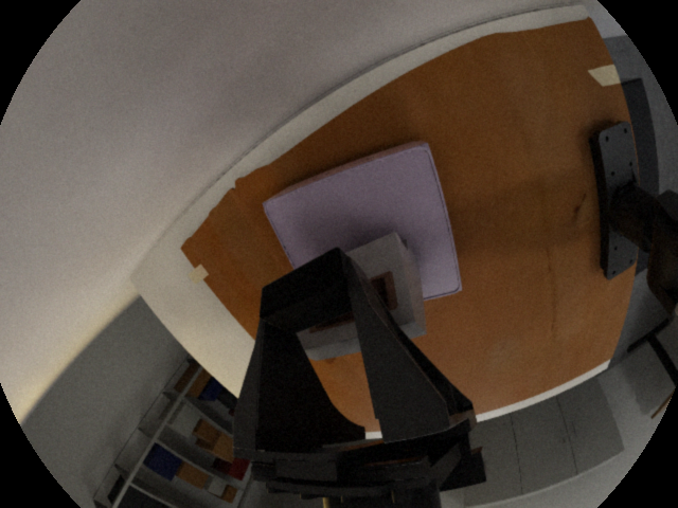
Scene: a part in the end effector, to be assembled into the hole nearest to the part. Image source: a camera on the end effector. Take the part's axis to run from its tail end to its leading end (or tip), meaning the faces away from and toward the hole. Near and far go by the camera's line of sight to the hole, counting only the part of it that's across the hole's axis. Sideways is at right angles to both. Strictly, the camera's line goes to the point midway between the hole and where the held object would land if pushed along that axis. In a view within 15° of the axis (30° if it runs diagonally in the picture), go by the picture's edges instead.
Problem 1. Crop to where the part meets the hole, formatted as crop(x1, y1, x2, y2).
crop(280, 250, 440, 410)
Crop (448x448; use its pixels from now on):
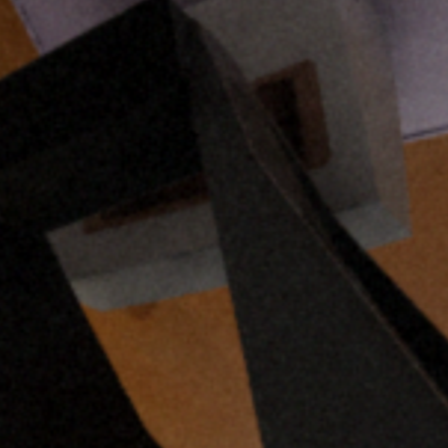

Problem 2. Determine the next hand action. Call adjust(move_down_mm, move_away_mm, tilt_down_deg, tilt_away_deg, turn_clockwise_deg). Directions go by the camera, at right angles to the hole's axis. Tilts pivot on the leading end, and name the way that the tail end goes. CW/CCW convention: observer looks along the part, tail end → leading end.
adjust(-8.1, 10.5, -1, 0, 5)
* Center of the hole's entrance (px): [193, 152]
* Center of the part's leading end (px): [133, 156]
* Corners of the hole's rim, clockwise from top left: [102, 142], [292, 74], [306, 161], [100, 222]
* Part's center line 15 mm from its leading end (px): [83, 123]
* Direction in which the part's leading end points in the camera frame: [0.55, 0.53, 0.65]
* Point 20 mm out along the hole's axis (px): [144, 113]
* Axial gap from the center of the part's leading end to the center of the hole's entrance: 25.9 mm
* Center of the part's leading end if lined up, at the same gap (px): [127, 101]
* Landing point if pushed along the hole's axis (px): [201, 202]
